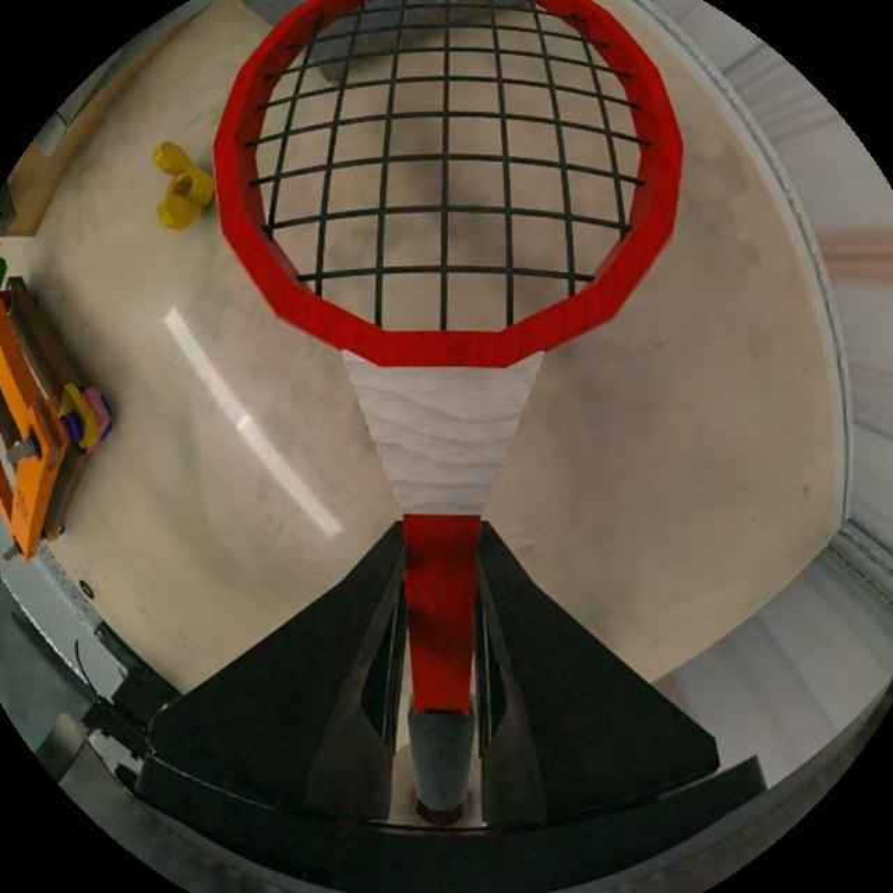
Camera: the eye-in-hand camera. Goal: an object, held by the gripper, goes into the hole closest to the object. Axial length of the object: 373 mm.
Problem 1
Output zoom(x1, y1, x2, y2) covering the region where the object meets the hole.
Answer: zoom(370, 730, 510, 870)
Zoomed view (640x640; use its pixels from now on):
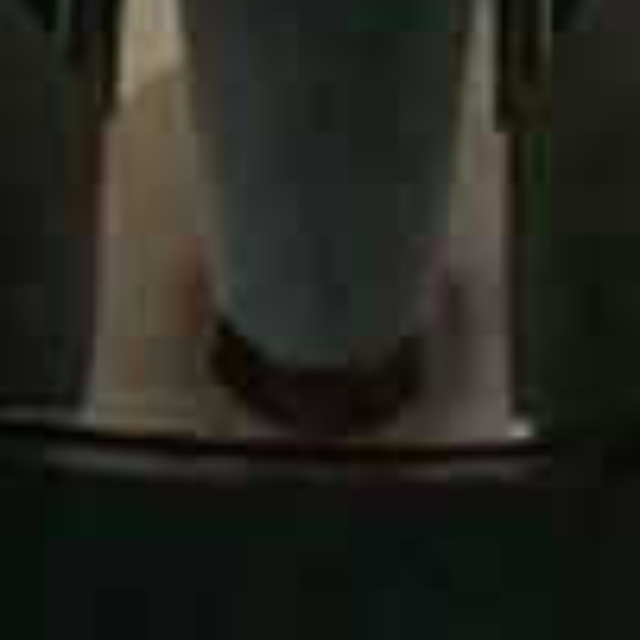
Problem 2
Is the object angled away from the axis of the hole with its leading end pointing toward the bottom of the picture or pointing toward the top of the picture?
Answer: down
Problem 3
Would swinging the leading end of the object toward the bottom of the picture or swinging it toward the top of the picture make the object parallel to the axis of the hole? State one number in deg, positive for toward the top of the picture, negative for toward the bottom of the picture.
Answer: 8
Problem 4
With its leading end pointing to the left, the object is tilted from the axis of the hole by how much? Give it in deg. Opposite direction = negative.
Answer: -3
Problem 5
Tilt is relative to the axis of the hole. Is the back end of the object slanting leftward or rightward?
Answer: It slants leftward.
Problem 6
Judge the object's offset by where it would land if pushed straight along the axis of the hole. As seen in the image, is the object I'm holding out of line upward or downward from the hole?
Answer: upward
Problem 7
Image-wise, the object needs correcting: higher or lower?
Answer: Lower
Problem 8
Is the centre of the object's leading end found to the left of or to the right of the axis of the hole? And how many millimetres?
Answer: left, 0.1 mm
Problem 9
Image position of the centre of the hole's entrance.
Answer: (326, 337)
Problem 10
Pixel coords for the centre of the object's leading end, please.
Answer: (328, 280)
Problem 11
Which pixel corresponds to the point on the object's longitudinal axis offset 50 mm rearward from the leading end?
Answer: (327, 97)
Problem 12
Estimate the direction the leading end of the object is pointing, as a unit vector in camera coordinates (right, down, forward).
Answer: [-0.01, 0.98, 0.21]
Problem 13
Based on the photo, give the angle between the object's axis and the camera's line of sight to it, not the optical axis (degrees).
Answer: 22°
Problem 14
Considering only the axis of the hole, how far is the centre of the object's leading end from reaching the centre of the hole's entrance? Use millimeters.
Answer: Can't tell exactly from nearly end-on: about 0 to 13 mm. A look from the side would settle it.
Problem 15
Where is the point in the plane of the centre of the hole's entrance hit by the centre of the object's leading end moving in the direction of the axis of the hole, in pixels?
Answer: (325, 290)
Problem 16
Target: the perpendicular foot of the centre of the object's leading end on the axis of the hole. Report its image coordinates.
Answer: (328, 328)
